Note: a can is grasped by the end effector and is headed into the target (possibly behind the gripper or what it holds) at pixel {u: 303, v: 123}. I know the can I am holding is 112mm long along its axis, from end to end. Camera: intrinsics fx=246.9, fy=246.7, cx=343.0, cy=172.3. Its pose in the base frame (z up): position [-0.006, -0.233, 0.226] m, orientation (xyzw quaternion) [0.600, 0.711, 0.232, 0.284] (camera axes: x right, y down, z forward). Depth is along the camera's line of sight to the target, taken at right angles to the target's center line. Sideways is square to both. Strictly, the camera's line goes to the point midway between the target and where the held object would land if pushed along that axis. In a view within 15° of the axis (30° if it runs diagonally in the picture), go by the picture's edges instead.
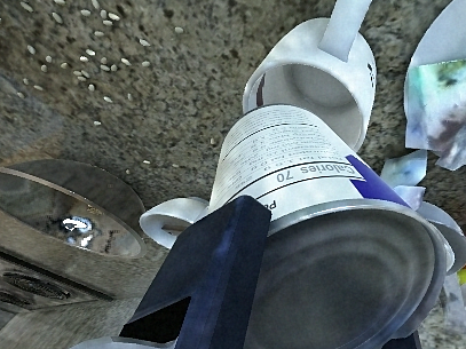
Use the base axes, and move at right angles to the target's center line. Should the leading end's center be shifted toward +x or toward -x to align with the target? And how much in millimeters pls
-x, 12.7 mm

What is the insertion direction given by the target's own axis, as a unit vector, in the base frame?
[0.00, 0.00, -1.00]

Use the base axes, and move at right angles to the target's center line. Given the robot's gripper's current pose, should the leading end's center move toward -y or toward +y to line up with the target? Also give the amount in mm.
+y, 6.9 mm

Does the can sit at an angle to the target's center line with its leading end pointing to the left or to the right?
Left

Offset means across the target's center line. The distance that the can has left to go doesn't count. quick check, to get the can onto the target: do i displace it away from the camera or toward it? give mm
toward the camera, 14.3 mm

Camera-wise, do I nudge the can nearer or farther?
nearer

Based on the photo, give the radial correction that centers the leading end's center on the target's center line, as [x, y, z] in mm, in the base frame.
[-12.7, 6.9, 0.0]

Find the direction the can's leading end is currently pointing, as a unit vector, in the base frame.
[0.30, -0.41, -0.86]

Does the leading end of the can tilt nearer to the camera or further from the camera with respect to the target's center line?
Further

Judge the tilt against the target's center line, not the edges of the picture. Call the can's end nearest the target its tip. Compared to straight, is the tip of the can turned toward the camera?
No
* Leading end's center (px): (283, 160)
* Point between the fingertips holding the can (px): (327, 260)
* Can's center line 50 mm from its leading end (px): (296, 201)
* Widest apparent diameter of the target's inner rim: 121 px
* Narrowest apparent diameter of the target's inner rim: 97 px
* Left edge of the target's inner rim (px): (247, 95)
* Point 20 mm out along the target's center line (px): (296, 140)
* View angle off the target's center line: 35 deg
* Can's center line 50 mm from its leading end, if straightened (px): (253, 223)
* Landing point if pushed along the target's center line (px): (294, 136)
